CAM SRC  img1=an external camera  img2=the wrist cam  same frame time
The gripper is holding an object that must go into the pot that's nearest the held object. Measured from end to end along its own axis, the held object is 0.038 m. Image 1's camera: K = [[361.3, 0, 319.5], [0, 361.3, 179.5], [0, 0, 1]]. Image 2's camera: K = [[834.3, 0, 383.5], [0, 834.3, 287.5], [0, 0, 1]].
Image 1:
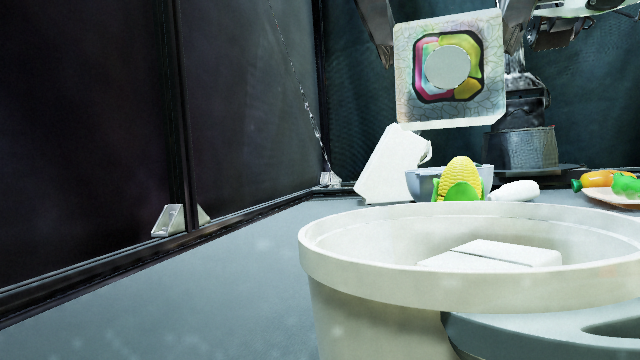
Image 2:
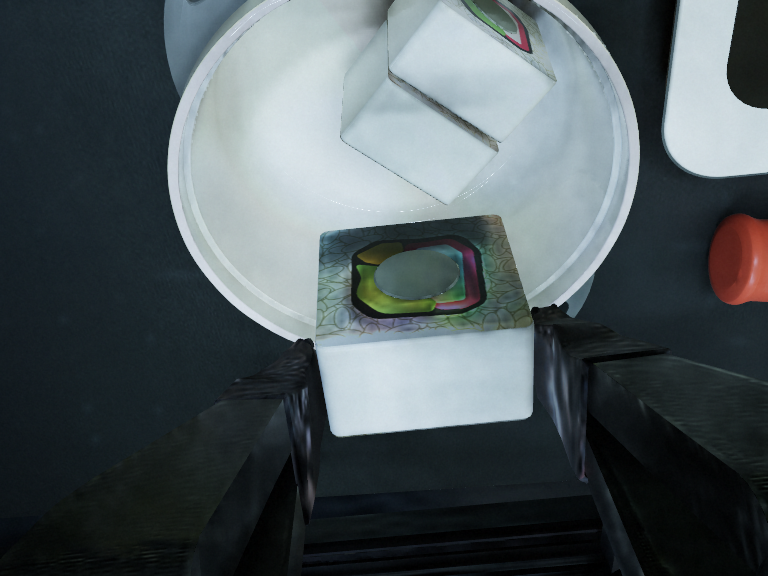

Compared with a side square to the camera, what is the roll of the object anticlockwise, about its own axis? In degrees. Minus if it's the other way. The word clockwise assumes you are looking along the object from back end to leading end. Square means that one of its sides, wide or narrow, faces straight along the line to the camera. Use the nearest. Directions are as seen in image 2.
-2

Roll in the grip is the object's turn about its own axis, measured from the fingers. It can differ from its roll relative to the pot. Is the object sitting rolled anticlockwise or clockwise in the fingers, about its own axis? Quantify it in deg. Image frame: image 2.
0 deg

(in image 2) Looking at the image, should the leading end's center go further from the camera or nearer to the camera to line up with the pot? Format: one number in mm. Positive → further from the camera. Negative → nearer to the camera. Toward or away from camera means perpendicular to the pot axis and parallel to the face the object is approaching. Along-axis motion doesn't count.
6.9

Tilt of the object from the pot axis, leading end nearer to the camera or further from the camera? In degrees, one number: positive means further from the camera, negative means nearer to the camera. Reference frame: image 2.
5

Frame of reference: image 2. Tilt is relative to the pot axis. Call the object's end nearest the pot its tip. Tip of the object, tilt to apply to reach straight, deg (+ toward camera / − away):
5°
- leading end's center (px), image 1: [447, 124]
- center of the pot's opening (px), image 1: [453, 222]
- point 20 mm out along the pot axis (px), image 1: [450, 168]
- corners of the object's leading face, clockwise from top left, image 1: [396, 124], [506, 115], [495, 124], [401, 131]
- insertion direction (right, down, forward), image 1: [0.07, 1.00, 0.06]
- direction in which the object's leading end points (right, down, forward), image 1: [0.04, 1.00, -0.01]
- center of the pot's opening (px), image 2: [404, 195]
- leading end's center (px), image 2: [413, 265]
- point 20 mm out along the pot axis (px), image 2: [409, 243]
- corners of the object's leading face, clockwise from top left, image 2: [319, 231], [500, 212], [501, 297], [332, 314]
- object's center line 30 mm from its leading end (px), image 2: [425, 357]
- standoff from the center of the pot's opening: 37.0 mm
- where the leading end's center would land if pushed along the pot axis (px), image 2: [404, 172]
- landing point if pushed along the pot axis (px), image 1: [452, 218]
